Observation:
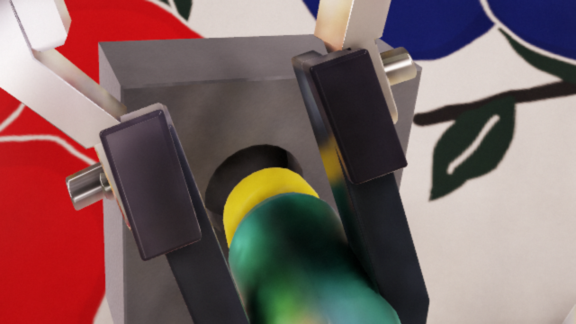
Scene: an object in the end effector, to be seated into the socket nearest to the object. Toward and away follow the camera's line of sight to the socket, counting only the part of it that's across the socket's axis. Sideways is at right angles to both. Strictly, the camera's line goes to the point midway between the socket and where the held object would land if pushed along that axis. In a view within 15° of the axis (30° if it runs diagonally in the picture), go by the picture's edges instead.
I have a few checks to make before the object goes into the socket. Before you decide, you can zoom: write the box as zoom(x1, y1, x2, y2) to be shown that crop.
zoom(180, 14, 490, 324)
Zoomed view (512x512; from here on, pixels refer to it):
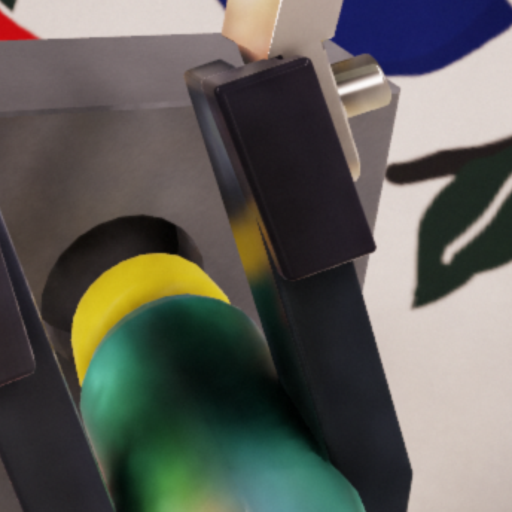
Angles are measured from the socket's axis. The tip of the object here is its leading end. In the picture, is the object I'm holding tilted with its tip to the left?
No
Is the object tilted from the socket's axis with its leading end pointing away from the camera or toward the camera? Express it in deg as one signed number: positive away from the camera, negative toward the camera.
-4
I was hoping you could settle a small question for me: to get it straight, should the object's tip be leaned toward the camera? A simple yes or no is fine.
No
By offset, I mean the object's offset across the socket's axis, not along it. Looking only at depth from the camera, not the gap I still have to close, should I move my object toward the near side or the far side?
Toward the far side.
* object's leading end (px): [139, 311]
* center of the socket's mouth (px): [124, 295]
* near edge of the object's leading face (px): [105, 263]
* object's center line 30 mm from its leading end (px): [215, 441]
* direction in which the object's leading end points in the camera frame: [-0.36, -0.53, 0.77]
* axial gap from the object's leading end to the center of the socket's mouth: 0.8 cm
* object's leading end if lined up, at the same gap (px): [143, 321]
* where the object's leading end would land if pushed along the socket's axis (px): [121, 285]
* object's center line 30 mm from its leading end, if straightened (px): [219, 426]
